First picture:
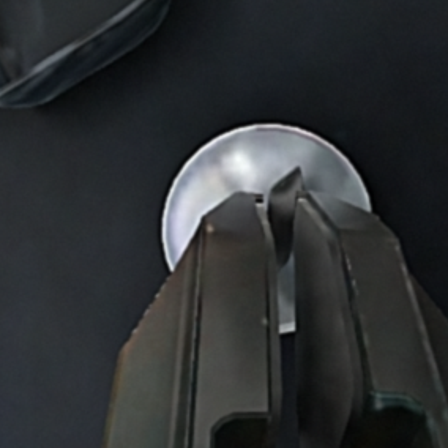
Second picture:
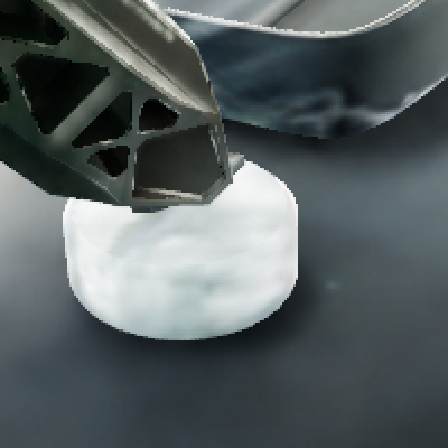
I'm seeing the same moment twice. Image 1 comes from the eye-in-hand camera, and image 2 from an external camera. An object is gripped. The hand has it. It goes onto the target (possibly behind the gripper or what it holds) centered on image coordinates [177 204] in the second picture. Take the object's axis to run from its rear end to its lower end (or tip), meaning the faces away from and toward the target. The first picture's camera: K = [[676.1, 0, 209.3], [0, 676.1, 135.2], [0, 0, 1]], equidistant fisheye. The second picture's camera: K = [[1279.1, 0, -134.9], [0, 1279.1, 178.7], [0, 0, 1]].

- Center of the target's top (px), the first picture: (267, 227)
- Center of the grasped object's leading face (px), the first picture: (281, 220)
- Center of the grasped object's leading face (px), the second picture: (187, 186)
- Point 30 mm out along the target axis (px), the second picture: (168, 35)
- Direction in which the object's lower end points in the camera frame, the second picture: [0.45, 0.65, 0.61]
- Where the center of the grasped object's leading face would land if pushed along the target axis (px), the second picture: (188, 210)
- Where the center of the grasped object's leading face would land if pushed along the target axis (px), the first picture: (282, 223)
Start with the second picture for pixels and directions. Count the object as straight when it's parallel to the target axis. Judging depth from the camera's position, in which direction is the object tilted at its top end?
Toward the camera's position
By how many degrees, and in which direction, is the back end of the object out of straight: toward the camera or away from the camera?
14.4°, toward the camera
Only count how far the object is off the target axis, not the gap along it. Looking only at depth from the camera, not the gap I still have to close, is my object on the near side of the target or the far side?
It's on the near side.
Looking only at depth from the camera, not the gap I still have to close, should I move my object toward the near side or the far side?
Toward the far side.
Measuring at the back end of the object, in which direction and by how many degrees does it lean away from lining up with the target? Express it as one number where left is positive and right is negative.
+15.1°
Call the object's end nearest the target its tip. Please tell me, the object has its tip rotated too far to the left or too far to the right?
Too far to the right.
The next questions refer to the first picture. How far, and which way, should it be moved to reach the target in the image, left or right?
3 mm left
